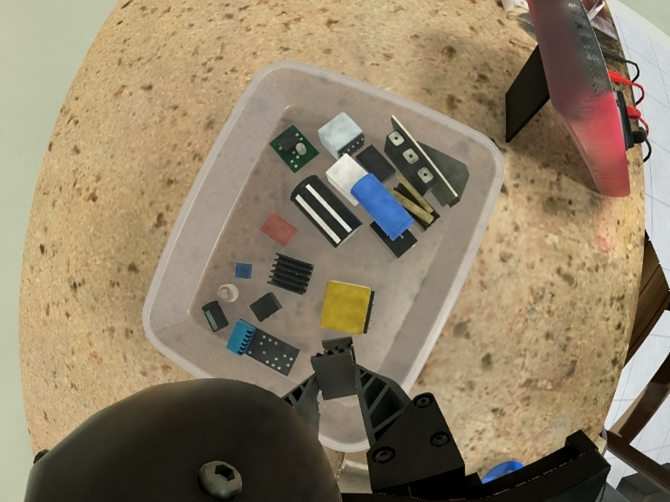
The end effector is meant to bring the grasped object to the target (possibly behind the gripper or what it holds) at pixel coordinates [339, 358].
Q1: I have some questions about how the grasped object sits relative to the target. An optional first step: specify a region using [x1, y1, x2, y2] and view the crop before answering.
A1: [290, 290, 410, 410]
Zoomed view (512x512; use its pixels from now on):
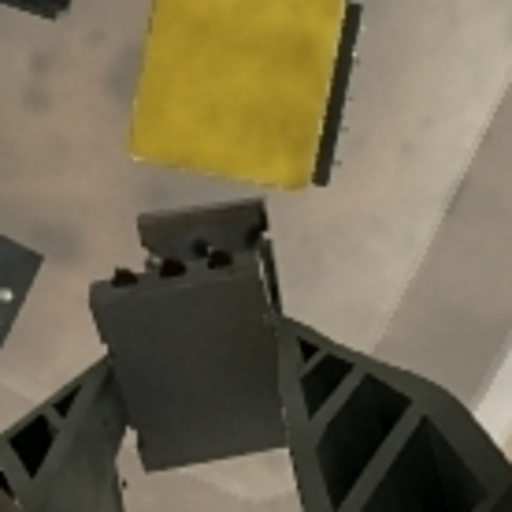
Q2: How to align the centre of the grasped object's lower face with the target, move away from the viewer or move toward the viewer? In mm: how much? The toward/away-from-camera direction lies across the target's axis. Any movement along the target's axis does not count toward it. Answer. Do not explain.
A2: Away, 5.4 mm
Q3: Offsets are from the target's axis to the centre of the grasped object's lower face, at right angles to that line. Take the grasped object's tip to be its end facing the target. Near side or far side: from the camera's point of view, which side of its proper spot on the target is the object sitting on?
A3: Near side
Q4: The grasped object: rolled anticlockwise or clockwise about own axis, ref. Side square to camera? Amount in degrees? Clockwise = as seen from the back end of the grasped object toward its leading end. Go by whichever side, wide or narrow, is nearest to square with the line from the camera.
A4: Anticlockwise, 13 deg
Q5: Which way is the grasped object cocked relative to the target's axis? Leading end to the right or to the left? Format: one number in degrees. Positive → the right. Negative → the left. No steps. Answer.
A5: -8
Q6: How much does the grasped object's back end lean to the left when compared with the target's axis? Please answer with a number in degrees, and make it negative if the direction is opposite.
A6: -8
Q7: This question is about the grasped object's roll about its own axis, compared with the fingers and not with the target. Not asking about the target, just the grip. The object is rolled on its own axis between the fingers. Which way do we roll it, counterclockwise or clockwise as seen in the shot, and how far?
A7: Counterclockwise, 2°
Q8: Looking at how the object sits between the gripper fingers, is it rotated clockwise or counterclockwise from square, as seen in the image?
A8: Clockwise
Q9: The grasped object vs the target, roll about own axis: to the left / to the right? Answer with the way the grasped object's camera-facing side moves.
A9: Left
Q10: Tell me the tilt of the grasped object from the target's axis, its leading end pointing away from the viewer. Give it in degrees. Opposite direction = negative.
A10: -14
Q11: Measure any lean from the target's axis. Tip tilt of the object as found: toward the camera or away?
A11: As found, the tip is tilted 14° toward the camera.
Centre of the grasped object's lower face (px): [199, 354]
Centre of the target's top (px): [213, 292]
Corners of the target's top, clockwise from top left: [134, 219], [265, 200], [291, 362], [162, 379]
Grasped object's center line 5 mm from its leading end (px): [200, 378]
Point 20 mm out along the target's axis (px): [203, 332]
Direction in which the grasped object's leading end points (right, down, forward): [0.00, -0.21, 0.98]
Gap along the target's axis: 44.7 mm
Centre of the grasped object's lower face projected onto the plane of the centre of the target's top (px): [223, 259]
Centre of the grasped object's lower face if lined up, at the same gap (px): [187, 394]
